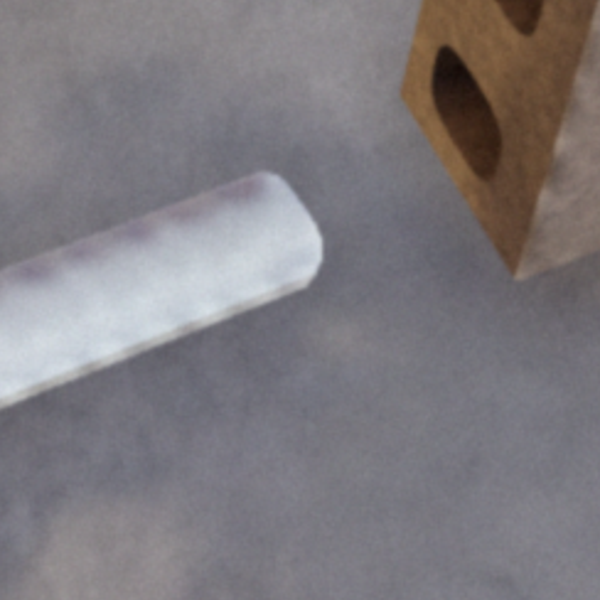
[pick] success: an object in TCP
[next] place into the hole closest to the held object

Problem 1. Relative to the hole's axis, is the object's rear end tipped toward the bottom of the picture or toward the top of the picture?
Down
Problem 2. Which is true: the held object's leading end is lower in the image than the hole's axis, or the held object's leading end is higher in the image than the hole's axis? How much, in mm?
Lower, 4 mm
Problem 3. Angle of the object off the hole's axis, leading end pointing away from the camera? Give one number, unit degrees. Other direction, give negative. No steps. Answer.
7
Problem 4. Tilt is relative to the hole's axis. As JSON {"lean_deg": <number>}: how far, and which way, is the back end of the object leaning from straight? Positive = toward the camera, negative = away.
{"lean_deg": 7}
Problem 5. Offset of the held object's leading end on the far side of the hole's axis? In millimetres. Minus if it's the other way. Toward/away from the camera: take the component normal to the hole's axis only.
-4
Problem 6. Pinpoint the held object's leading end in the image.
[293, 224]
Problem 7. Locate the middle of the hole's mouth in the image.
[465, 114]
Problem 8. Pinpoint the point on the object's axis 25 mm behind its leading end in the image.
[64, 318]
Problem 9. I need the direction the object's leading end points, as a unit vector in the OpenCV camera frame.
[0.80, -0.34, 0.49]
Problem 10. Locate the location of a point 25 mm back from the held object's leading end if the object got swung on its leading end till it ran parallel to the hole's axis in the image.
[49, 315]
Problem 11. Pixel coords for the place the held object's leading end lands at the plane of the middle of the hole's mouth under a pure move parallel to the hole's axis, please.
[496, 149]
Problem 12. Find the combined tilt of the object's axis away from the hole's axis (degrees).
8°
